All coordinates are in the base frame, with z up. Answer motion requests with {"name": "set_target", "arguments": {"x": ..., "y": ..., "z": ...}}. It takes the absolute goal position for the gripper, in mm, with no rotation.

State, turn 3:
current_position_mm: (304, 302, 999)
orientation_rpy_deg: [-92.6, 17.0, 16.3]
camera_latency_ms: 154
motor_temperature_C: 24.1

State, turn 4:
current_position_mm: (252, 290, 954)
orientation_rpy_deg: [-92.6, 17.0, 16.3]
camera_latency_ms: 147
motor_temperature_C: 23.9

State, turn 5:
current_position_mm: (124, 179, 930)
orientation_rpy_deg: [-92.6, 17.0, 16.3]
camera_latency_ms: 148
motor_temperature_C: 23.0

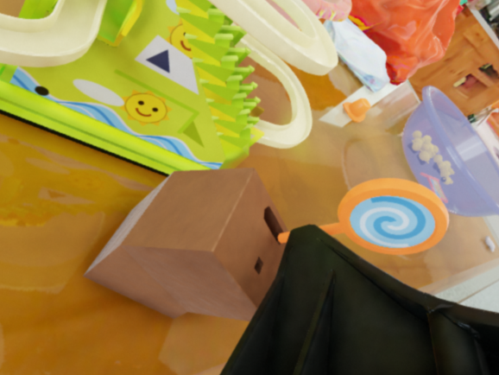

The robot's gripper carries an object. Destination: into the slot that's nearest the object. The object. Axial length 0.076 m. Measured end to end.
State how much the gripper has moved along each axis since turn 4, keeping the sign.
(-128, -111, -24)
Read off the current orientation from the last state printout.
[-92.6, 17.0, 16.3]
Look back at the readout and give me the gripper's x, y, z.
(124, 179, 930)
